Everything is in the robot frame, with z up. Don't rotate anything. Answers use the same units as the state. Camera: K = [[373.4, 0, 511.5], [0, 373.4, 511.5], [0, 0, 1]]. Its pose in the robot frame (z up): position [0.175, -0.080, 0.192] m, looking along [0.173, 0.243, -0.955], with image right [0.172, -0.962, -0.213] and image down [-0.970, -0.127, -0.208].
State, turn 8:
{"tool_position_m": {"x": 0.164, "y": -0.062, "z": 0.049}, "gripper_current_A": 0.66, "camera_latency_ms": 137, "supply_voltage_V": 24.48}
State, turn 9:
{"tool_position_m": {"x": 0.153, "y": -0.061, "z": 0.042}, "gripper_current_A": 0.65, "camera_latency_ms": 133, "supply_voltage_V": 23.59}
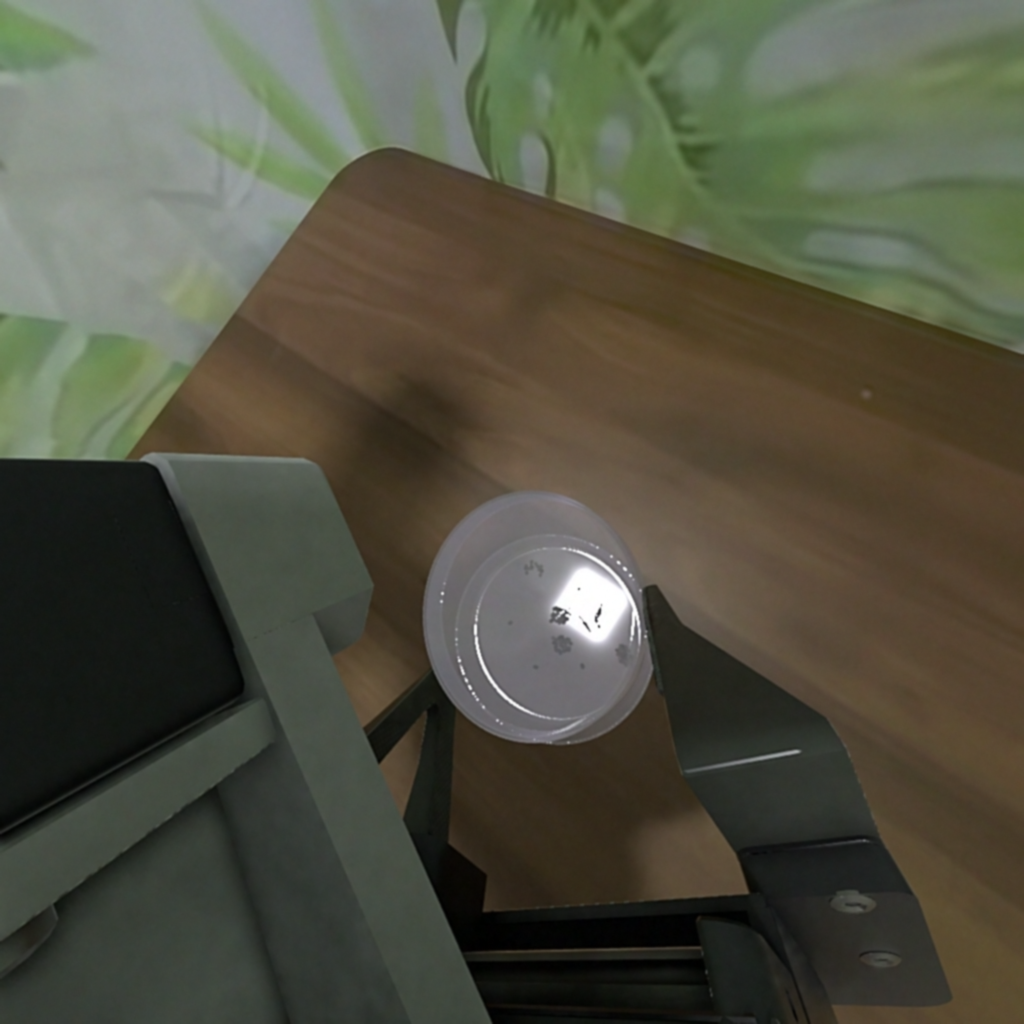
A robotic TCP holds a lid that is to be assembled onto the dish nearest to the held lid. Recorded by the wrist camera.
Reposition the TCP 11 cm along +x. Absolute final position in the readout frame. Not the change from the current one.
{"x": 0.263, "y": -0.061, "z": 0.042}
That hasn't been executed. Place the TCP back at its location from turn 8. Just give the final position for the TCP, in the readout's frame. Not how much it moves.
{"x": 0.164, "y": -0.062, "z": 0.049}
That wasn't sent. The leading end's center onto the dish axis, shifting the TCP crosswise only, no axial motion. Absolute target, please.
{"x": 0.142, "y": -0.069, "z": 0.042}
